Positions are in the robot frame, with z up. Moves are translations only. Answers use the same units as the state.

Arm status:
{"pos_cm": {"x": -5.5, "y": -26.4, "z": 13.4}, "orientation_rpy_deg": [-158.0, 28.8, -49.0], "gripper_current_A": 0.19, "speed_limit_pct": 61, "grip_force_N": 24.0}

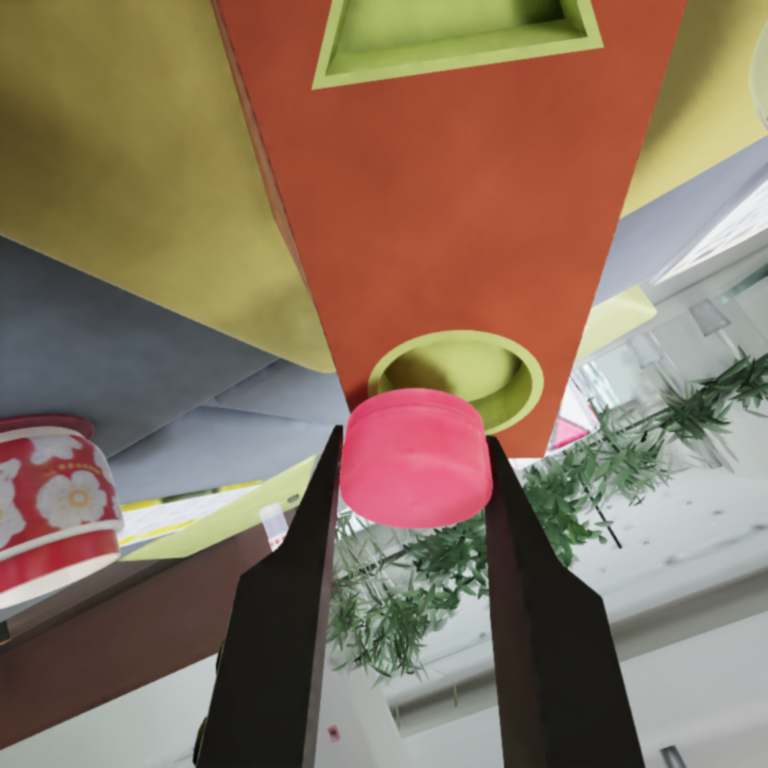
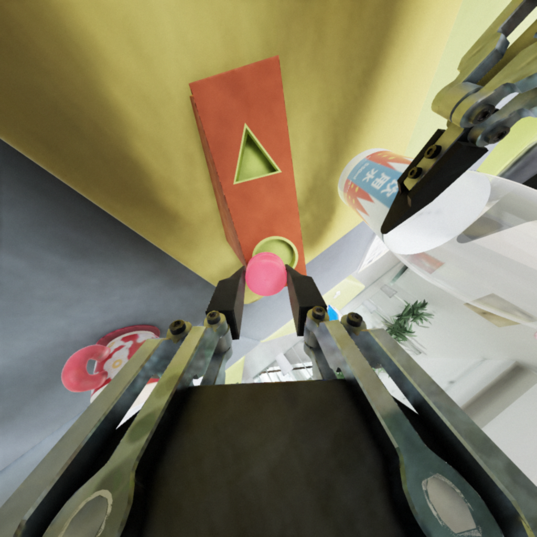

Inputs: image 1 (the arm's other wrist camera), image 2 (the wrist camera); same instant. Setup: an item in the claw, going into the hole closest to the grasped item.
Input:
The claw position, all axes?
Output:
{"x": -5.5, "y": -26.4, "z": 13.4}
